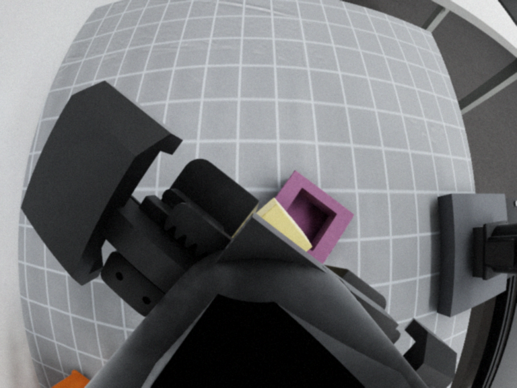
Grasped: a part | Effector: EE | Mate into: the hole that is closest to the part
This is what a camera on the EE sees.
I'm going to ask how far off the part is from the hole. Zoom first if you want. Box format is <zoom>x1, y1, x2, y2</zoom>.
<zoom>160, 140, 380, 360</zoom>
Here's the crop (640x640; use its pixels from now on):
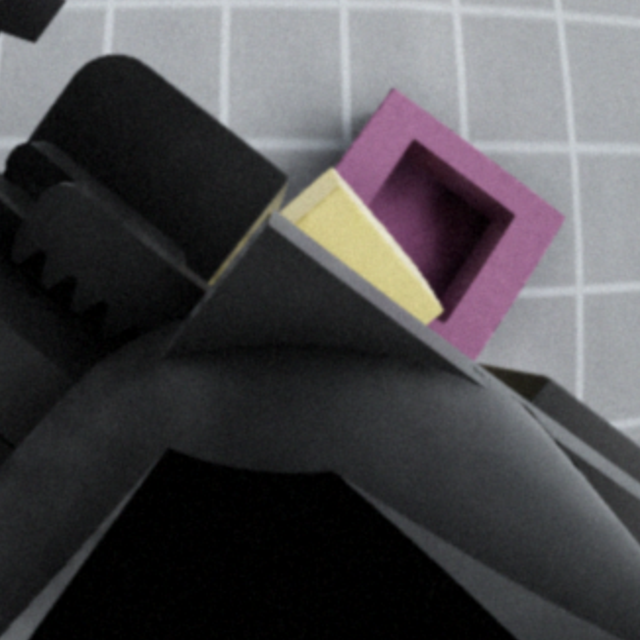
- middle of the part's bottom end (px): (323,262)
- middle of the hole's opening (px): (429,231)
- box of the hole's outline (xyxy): [336, 138, 516, 324]
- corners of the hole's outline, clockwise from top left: (413,138), (516,214), (444,324), (336,247)
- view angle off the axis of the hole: 15°
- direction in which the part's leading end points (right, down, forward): [0.03, -0.12, 0.99]
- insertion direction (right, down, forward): [-0.04, 0.17, 0.98]

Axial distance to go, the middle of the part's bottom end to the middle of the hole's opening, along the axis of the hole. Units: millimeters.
Can't tell exactly when looking along the axis: roughly 2 to 22 mm. A look from the side would settle it.
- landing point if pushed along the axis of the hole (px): (319,263)

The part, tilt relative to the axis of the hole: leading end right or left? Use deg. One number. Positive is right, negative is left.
4

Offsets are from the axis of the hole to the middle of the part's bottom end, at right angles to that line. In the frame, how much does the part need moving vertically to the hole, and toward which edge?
8.3 mm, toward the top edge

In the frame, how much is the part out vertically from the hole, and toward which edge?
8.3 mm, toward the bottom edge

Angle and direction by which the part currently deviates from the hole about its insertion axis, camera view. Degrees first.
13° clockwise

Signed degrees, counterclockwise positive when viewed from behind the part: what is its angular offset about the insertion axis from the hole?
-13

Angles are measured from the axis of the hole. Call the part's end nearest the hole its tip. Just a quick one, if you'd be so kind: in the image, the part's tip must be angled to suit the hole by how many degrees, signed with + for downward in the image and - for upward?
+16°

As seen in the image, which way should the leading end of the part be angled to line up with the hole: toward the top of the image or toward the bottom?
bottom
